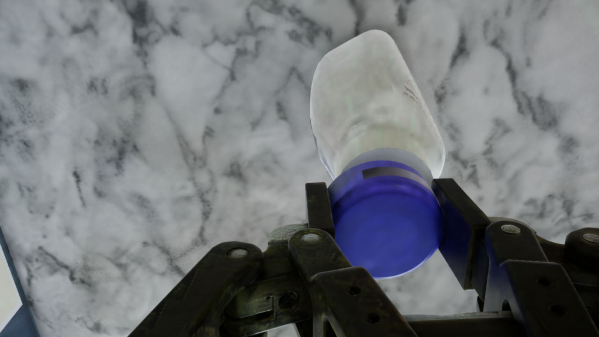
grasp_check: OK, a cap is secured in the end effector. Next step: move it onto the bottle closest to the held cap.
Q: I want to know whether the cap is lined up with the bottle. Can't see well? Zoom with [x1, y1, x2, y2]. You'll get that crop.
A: [300, 90, 480, 270]
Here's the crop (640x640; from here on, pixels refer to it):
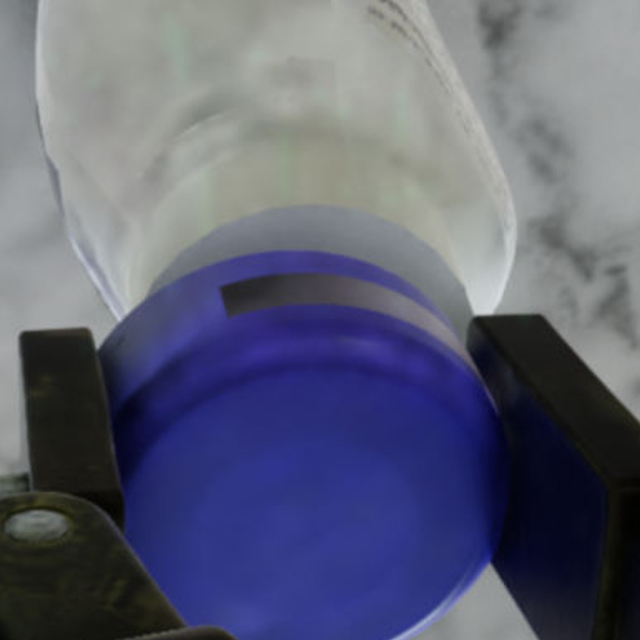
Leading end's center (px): [271, 419]
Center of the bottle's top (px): [302, 359]
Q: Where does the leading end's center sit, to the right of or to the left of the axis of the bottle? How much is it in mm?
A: Left, 4.0 mm
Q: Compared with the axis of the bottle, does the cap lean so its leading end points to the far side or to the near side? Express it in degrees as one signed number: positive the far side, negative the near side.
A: -3
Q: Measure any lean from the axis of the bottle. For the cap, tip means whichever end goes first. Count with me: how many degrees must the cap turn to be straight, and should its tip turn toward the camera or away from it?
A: 3 degrees, away from the camera.
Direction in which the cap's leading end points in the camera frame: [-0.03, -0.47, 0.88]
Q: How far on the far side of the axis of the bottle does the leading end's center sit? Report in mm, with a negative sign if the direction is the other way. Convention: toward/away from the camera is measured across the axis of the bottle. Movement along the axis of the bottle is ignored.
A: 0.5
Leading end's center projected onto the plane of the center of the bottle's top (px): [265, 368]
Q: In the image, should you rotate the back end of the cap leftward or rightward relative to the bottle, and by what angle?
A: Leftward, 6°
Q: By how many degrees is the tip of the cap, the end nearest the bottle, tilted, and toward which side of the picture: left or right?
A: 6° to the left
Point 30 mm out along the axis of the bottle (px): [328, 524]
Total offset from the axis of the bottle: 4.0 mm
